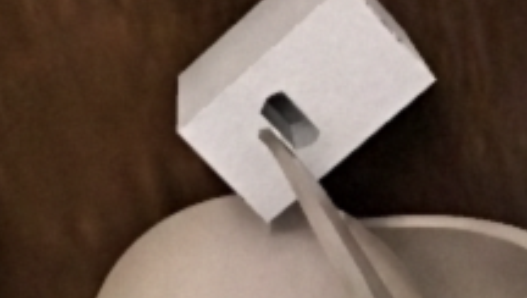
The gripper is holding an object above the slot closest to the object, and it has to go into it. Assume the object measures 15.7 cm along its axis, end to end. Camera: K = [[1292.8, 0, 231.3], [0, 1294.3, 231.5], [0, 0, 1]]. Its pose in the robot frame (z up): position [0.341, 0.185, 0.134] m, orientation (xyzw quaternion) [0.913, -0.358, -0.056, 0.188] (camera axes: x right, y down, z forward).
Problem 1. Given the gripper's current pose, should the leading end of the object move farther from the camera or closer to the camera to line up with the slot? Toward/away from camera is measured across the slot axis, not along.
Farther

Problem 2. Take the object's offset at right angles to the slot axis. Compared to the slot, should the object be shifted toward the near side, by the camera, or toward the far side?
Toward the far side, 1 mm.

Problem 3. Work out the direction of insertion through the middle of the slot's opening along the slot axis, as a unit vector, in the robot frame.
[0.00, 0.00, -1.00]

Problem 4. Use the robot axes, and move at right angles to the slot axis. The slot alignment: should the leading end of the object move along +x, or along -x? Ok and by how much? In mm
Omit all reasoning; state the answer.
2 mm +x

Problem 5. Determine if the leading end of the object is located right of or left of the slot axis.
Left

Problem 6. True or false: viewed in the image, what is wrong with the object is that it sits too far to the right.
False

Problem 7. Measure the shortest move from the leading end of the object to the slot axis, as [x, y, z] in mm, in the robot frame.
[2.0, -2.6, 0.0]

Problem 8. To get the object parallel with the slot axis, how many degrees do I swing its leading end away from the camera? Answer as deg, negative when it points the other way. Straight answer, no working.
-2

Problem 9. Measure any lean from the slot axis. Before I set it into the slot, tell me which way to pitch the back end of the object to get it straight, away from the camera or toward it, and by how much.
Away from the camera by 2°

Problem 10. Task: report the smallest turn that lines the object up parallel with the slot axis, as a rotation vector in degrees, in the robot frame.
[-1, -6, 0]

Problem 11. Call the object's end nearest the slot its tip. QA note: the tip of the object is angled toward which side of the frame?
Left

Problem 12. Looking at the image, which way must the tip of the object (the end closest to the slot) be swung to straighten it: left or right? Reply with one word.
right

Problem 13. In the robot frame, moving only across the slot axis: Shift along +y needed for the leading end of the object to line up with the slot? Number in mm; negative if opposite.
-3
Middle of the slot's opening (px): [289, 121]
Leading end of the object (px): [278, 147]
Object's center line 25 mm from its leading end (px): [303, 190]
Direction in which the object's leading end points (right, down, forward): [-0.13, -0.33, 0.93]
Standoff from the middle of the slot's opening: 17 mm
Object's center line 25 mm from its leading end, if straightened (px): [288, 198]
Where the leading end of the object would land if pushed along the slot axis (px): [272, 118]
